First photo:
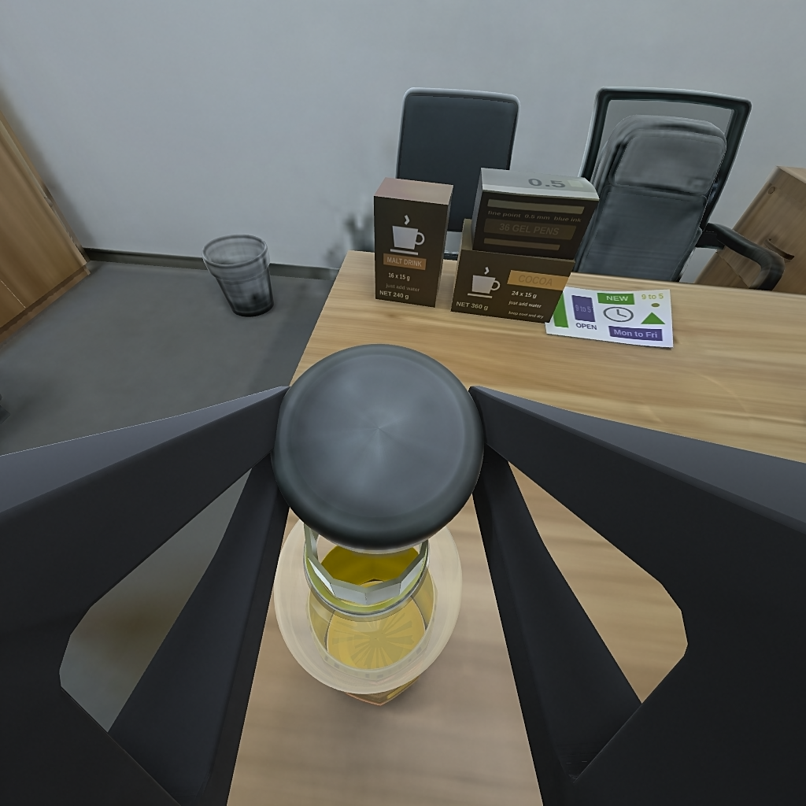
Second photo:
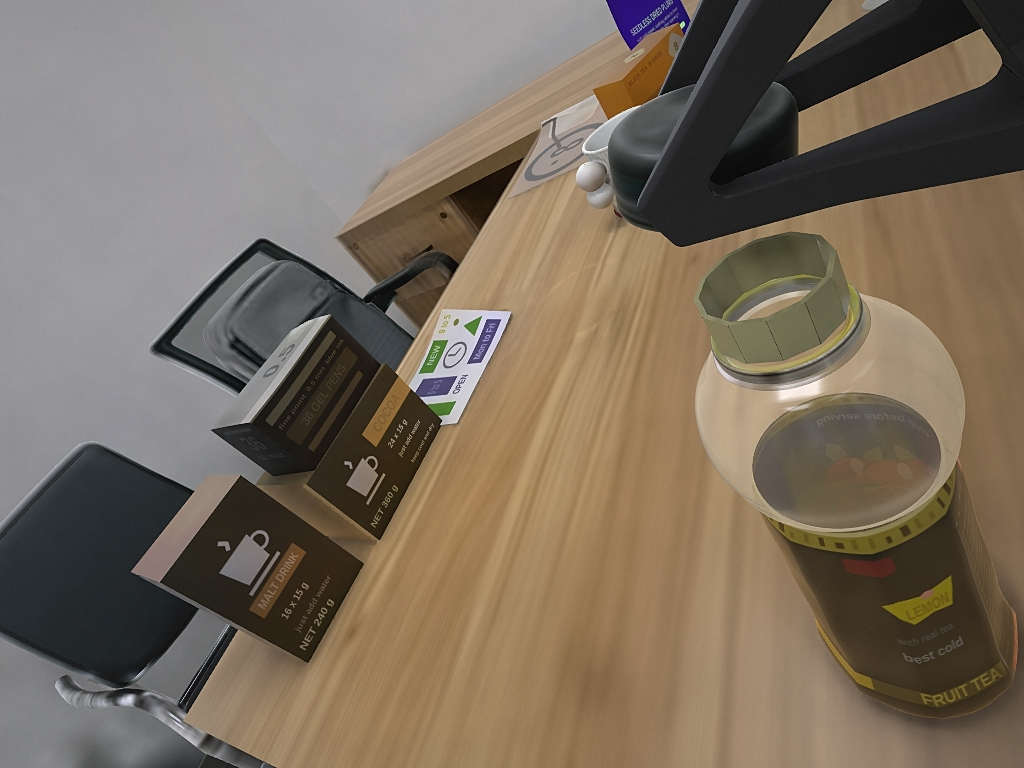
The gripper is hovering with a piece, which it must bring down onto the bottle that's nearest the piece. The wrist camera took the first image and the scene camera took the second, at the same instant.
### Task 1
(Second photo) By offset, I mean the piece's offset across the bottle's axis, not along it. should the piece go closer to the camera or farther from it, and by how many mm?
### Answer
closer to the camera, 4.1 mm
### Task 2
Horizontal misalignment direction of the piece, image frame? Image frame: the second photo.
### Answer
left
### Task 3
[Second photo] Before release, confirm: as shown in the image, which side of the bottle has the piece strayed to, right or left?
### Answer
Left
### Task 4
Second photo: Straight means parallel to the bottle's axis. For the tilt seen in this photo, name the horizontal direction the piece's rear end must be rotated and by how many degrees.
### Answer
Left, 16°
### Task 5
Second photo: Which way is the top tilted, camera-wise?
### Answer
Toward the camera.
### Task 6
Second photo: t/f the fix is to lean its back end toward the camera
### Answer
false
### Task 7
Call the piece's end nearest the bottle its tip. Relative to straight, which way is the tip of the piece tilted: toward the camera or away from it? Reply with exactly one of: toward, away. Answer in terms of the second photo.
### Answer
away
